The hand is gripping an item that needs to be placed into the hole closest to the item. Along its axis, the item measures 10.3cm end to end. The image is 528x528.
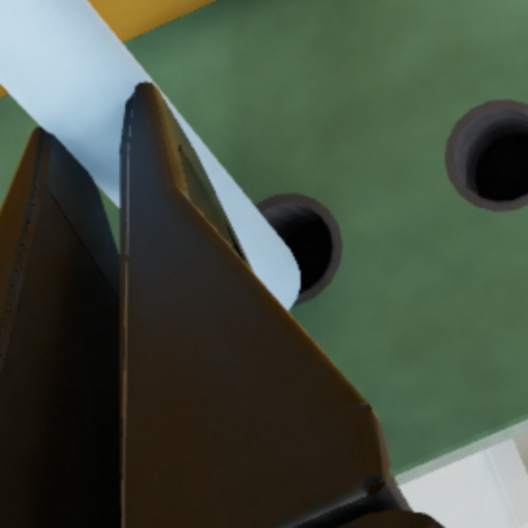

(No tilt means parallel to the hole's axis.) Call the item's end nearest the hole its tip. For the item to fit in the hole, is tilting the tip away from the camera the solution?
Yes

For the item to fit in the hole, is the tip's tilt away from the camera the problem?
No

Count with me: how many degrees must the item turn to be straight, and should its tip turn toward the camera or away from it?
15 degrees, away from the camera.

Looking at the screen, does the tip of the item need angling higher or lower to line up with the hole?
Higher

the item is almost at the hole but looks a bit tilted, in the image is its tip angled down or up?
its tip is angled down.

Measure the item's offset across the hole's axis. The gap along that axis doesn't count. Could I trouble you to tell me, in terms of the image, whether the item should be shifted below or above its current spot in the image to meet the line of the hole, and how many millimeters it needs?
Above, 6.8 mm
